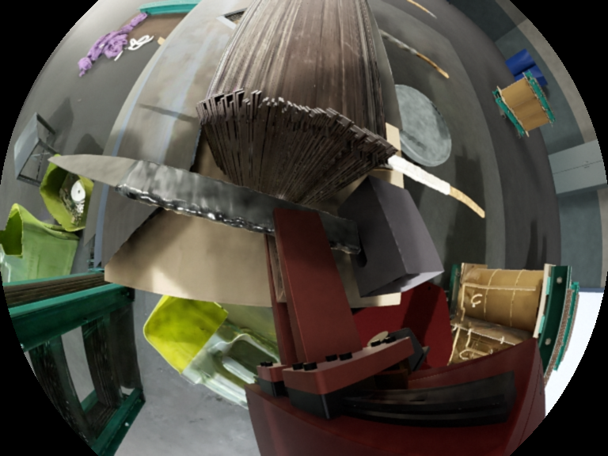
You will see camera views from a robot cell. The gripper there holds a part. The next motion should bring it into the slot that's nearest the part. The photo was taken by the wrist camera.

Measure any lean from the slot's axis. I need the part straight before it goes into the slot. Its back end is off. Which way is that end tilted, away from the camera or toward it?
Away from the camera.

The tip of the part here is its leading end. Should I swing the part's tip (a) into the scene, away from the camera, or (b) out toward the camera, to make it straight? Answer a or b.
a

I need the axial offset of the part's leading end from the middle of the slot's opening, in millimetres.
4 mm

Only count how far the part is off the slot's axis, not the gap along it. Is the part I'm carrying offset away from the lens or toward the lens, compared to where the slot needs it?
It's offset toward the lens.

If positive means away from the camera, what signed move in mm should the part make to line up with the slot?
+2 mm

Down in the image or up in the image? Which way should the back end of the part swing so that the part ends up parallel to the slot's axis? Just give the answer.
Down

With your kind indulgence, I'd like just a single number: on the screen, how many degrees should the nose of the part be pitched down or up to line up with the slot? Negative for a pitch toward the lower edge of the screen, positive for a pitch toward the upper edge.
+8°

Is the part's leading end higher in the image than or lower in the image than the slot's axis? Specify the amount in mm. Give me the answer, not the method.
Higher, 7 mm

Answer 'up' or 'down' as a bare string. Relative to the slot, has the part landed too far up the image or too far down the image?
up

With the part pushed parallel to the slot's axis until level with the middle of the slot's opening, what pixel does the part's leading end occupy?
[361, 238]

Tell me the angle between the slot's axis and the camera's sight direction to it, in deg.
48°

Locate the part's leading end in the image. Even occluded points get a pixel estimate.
[357, 238]
